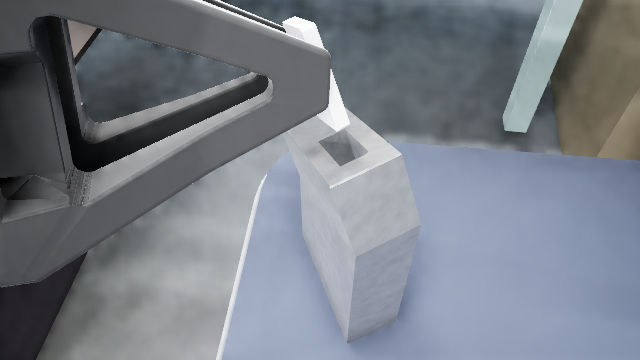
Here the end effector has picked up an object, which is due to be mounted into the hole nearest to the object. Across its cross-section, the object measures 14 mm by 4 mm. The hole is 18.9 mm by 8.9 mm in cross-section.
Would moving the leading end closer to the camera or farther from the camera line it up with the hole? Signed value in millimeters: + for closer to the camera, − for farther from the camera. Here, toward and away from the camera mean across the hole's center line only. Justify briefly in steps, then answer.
Leading end at (334, 121), hole at (342, 146)
Gap along the axis ≈ 9.1 mm
Pushed straight in, it lands at (343, 149)
Its miss has a component of 3.1 px closer to the camera
Scale that way ≈ 1.67 px/mm
Offset = 3.1 / 1.67 = 1.9 mm
Final answer: -1.9

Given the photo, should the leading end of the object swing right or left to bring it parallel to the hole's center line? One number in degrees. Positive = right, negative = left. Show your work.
Leading end at (334, 121)
20 mm back along its center line: (309, 52)
If it were straight, that would be at (310, 51)
The difference has a component of 1.3 px left
At about 4.03 px/mm, that's 1.3 / 4.03 = 0.3 mm
Its back end leans asin(0.3 / 20) = 1° that way, so its leading end points right
Final answer: -1

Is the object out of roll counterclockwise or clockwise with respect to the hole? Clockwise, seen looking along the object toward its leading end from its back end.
counterclockwise

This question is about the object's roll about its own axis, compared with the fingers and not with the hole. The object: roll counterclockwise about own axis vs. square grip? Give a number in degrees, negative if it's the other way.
5
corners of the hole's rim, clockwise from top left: (317, 141), (344, 129), (369, 152), (340, 166)
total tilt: 1°
